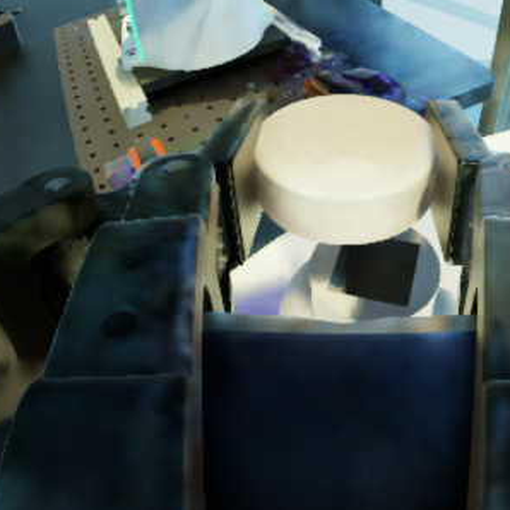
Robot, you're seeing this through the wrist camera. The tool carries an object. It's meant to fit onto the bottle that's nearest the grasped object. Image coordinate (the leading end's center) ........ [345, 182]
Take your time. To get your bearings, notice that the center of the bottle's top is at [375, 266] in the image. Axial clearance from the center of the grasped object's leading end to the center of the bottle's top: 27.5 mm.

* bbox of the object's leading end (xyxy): [256, 134, 434, 246]

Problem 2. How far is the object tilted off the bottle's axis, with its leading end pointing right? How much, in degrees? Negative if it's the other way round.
0

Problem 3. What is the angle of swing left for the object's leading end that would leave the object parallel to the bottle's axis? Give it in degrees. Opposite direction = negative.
0
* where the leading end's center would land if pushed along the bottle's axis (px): [344, 256]
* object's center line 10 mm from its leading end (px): [345, 145]

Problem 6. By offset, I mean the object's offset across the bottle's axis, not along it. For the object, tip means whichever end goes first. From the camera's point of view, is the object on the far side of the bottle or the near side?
The far side

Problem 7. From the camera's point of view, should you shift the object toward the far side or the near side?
The near side

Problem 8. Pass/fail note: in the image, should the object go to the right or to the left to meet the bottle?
To the right
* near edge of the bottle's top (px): [374, 324]

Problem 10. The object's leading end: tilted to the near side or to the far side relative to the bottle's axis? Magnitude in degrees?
5° to the near side

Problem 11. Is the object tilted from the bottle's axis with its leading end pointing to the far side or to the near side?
near side
